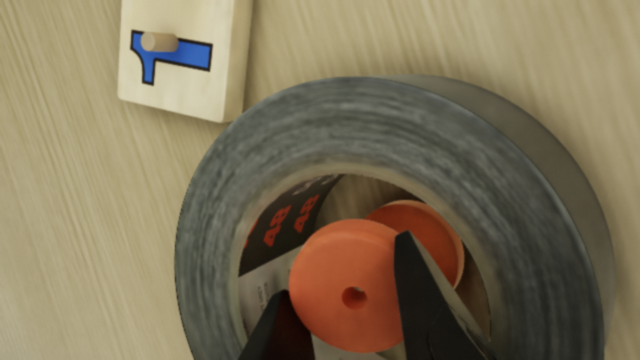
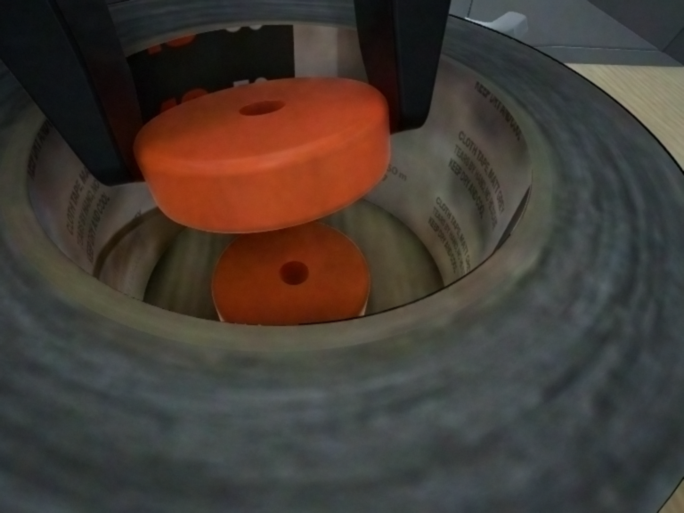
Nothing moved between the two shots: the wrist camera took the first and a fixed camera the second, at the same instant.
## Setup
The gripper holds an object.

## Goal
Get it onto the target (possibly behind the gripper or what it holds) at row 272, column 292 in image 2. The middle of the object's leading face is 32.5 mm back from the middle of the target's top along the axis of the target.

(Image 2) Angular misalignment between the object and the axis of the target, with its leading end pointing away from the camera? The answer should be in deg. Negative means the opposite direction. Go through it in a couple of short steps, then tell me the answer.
If it were straight, the object would be seen about 52° from end-on
It's seen about 66° from end-on
Its tail end leans 66 - 52 = 14° away from the camera, so its leading end points towards the camera
So: -14

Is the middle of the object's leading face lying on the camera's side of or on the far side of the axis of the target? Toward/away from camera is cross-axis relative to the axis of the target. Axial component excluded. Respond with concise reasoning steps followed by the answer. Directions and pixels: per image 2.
Image 2: leading end at (276,171), target at (292,272)
Image 1: leading end at (360,277), target at (401,260)
Let g be the gap along the axis, d the offset away from image 2's camera, and s the offset to the right in image 2
s ≈ -1.8 mm
In image 2 it looks 16.4 mm out along the axis: 0.6 g + 0.8 d + 0.01 s = 16.4
In image 1 it looks -3.0 mm across the axis (down is positive): 0.95 d - 0.32 s = -3.0
Solving: g = 32.4 mm, d = -3.8 mm
So: Camera's side

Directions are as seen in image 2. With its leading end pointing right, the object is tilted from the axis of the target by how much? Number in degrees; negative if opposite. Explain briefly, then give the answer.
Leading end at (276,171)
10 mm back along its center line: (261,109)
If it were straight, that would be at (271,115)
The difference has a component of 10.1 px left
At about 7.04 px/mm, that's 10.1 / 7.04 = 1.4 mm
Its tail end leans asin(1.4 / 10) = 8° that way, so its leading end points right
So: 8
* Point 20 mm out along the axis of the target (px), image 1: (377,278)
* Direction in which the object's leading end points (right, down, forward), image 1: [0.25, -0.33, 0.91]
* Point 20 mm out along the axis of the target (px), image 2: (289,210)
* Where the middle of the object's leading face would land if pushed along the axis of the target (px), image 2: (285,286)
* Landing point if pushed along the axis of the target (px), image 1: (401,248)
